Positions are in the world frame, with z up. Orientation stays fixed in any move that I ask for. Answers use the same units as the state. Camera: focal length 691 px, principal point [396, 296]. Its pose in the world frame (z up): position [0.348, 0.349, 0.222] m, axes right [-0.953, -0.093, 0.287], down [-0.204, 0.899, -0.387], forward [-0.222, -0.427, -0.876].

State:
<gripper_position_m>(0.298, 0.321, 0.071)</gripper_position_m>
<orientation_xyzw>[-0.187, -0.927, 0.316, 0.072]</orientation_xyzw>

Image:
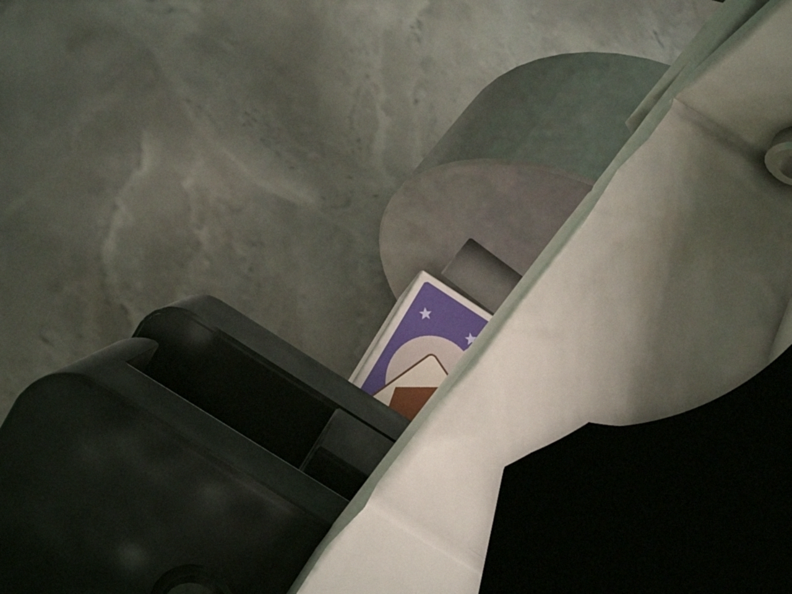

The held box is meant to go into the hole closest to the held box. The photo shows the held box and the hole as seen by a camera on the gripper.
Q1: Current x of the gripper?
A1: 0.298 m
